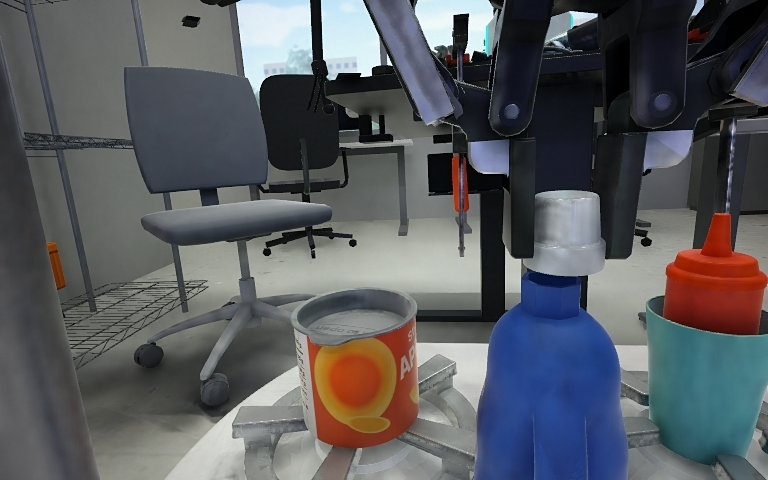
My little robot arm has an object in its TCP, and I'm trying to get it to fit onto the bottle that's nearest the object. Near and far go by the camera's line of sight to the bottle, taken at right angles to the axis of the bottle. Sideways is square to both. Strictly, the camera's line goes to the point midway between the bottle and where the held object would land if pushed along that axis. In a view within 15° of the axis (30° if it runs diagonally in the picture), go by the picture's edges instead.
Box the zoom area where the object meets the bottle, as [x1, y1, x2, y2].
[510, 180, 650, 320]
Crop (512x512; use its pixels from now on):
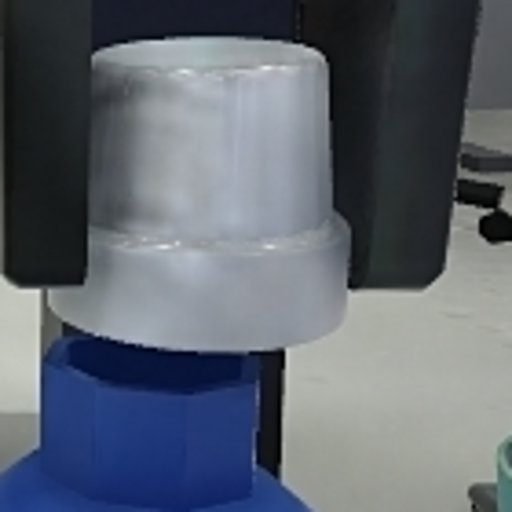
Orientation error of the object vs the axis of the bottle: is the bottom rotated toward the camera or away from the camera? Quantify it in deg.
Away, 3°
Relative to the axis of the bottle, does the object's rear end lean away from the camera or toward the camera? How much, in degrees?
Toward, 3°
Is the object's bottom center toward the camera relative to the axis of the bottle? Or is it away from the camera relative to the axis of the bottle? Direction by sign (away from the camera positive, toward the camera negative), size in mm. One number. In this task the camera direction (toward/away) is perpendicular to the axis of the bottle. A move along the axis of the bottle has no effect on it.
-2
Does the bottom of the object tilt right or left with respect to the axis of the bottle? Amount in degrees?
Left, 1°
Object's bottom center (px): (190, 308)
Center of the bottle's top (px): (149, 358)
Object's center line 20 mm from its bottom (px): (201, 92)
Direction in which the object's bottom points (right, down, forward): [0.07, 0.96, 0.26]
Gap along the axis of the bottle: 6 mm
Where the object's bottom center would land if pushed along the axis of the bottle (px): (188, 367)
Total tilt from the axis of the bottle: 3°
